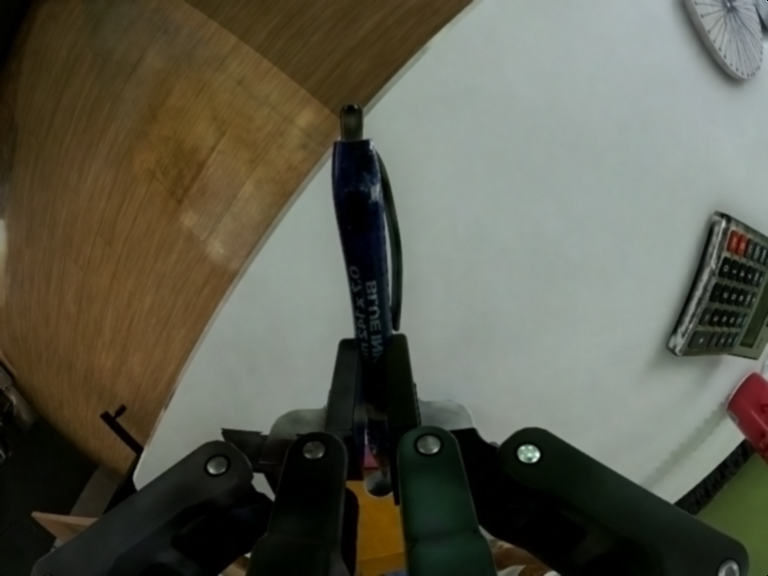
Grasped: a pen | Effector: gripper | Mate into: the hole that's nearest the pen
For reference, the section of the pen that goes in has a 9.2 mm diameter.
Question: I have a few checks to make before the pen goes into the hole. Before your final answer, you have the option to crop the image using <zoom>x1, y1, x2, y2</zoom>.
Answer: <zoom>340, 430, 440, 530</zoom>
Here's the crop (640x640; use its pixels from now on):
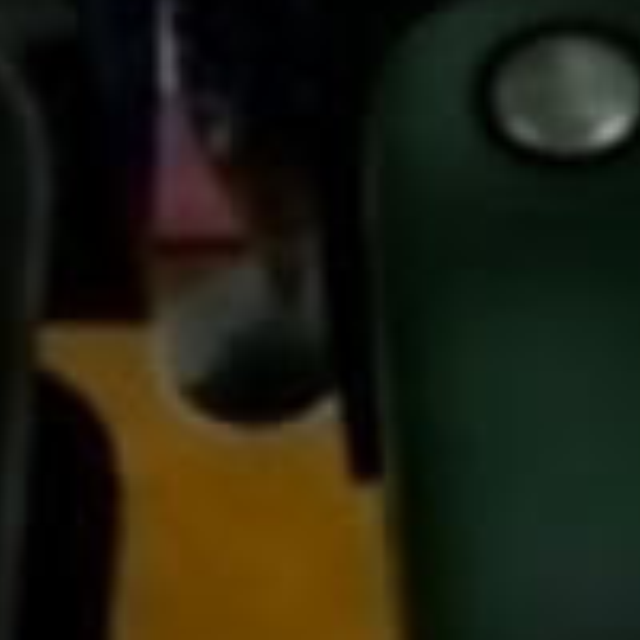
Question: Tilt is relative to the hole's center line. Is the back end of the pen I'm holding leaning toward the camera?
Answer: Yes.
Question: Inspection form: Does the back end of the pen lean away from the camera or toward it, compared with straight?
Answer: The back end leans 4° toward the camera.
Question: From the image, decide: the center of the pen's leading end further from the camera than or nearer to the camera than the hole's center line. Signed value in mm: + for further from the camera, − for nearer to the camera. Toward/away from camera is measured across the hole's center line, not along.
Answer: 1.5
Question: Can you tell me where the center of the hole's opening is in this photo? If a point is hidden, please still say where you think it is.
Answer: [257, 349]
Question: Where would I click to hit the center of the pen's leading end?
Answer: [297, 296]
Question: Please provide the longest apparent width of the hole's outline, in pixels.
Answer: 189 px
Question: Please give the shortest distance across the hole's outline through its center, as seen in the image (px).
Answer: 151 px
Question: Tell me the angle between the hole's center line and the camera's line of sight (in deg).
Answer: 31°
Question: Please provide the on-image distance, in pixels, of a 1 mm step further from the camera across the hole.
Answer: 11.2
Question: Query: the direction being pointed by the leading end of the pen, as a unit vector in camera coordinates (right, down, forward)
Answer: [0.05, 0.87, 0.49]
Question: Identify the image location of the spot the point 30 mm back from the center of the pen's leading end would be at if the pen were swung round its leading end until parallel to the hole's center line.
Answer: [271, 43]
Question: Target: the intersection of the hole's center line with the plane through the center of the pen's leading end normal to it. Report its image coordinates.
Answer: [252, 317]
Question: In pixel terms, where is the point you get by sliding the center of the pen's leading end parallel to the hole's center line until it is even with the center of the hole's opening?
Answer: [300, 327]
